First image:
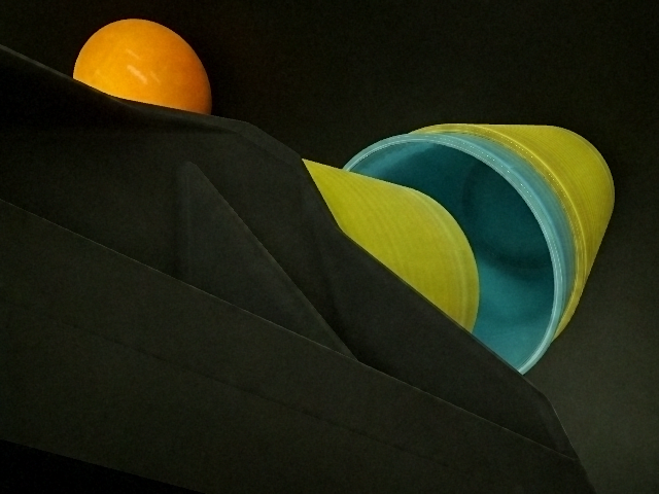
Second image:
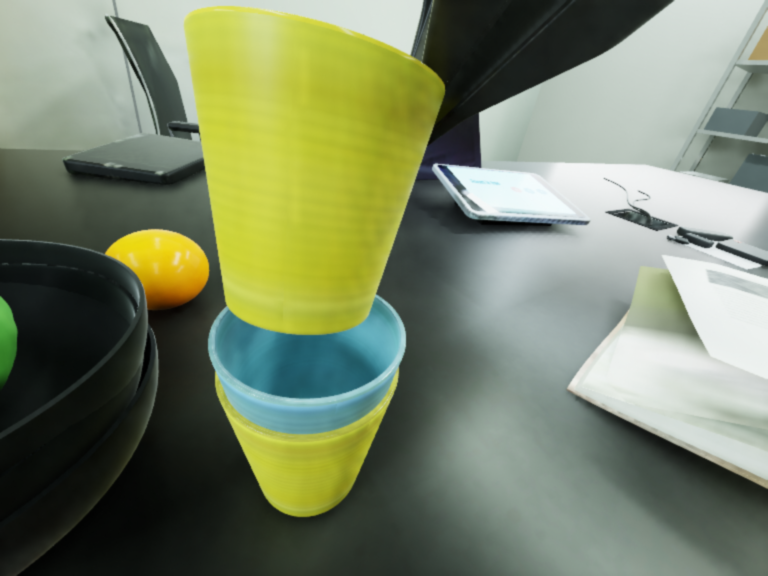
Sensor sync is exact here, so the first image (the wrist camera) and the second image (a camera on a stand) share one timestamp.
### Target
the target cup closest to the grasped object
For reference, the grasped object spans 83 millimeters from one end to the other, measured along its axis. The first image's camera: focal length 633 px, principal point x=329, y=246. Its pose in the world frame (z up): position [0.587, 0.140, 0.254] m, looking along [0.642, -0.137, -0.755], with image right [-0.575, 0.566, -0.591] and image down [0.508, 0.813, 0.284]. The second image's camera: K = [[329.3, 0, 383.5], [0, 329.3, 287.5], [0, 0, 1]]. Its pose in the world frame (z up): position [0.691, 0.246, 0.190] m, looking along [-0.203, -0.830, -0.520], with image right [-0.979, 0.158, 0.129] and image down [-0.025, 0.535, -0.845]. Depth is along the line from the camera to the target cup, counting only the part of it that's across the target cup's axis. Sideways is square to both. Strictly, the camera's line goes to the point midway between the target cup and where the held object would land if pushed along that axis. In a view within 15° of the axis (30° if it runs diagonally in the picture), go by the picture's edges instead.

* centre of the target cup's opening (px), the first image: x=425, y=270
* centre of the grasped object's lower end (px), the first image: x=392, y=283
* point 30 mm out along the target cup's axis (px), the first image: x=368, y=307
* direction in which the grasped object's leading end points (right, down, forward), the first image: [0.64, -0.07, 0.76]
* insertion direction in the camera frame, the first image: [0.59, -0.28, 0.75]
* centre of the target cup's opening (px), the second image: x=313, y=326
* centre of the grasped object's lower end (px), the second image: x=301, y=304
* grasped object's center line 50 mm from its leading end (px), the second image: x=315, y=174
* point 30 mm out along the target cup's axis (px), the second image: x=315, y=262
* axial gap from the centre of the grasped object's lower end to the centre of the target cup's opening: 10 mm
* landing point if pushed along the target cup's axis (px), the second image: x=301, y=322
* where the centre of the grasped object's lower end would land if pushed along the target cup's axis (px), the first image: x=409, y=272
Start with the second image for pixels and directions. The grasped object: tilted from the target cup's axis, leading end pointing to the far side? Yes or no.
no
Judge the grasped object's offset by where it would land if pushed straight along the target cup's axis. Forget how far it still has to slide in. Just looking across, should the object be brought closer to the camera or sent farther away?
closer
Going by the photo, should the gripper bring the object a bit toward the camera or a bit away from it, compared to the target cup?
A bit toward the camera, 2 mm.
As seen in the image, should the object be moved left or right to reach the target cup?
Right
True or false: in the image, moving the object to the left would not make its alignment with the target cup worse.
False
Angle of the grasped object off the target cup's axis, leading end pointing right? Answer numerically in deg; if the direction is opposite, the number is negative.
-5
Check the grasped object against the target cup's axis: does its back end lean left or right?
right
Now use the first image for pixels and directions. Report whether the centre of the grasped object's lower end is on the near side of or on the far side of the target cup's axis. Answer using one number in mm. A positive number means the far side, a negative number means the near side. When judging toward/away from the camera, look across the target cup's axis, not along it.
+5
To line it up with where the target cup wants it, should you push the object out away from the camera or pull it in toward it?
Pull in
